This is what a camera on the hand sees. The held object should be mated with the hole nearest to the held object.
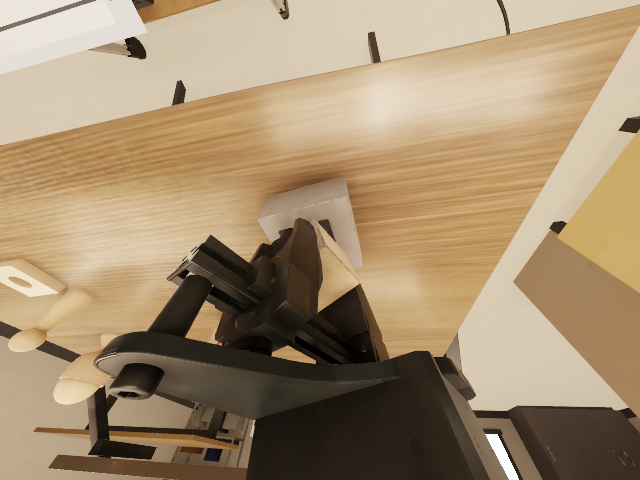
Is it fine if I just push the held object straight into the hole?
Not yet. Swing the held object's rear end 12 deg to the left and 12 deg further from the camera, pivoting on its leading end. Twist it 20 deg clockwise, as seen from its rear end. Then guide it straight in.
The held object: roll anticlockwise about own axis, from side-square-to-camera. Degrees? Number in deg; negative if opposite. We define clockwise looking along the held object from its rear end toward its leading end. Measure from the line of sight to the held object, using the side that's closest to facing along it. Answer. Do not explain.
26
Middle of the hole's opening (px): (310, 245)
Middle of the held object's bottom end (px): (310, 251)
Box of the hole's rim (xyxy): [276, 218, 341, 267]
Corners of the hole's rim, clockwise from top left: (276, 230), (328, 218), (341, 259), (296, 267)
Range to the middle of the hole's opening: 11.9 cm
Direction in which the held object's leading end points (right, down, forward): [-0.19, -0.48, 0.86]
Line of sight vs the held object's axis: 33 deg
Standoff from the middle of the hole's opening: 4.5 mm
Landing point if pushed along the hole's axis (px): (311, 246)
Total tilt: 17 deg
